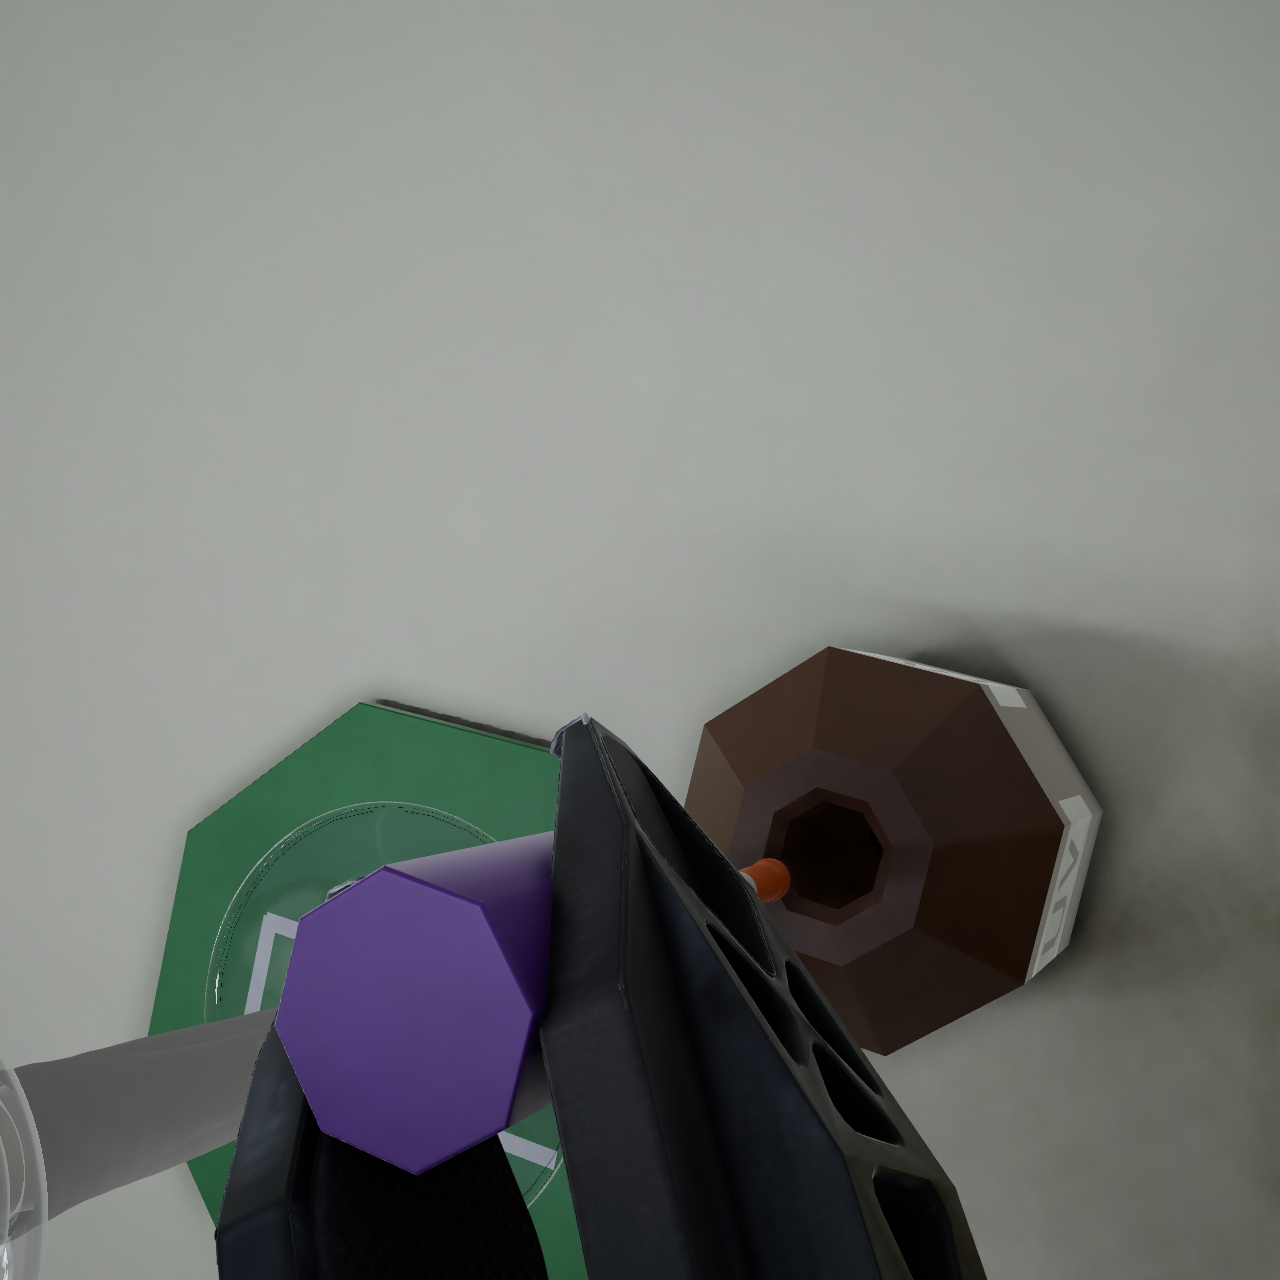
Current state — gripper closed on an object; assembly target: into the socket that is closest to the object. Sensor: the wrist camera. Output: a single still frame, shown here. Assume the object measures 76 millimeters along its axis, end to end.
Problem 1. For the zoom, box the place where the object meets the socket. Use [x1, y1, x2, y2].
[540, 710, 930, 1100]
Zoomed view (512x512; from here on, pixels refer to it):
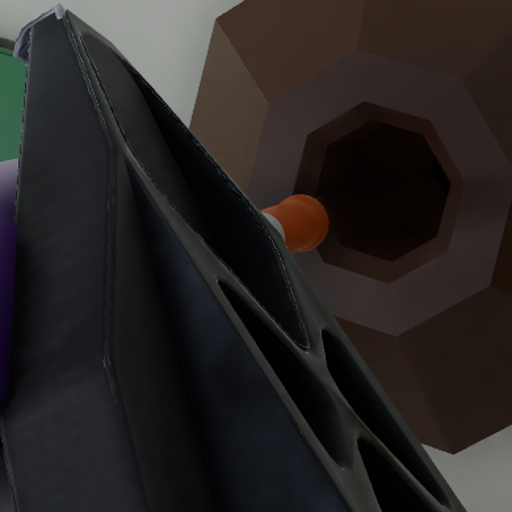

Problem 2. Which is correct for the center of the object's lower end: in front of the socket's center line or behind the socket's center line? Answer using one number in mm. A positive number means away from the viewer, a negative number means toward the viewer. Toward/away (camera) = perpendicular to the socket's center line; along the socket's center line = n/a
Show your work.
Leading end at (309, 219), socket at (376, 191)
Gap along the axis ≈ 2.9 mm
Pushed straight in, it lands at (320, 216)
Its miss has a component of 60.7 px away from the viewer
Scale that way ≈ 11.4 px/mm
Offset = 60.7 / 11.4 = 5.3 mm
Answer: 5.3
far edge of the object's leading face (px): (285, 226)
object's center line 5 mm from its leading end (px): (289, 227)
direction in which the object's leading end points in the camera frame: [0.39, 0.02, 0.92]
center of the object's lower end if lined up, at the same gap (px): (366, 194)
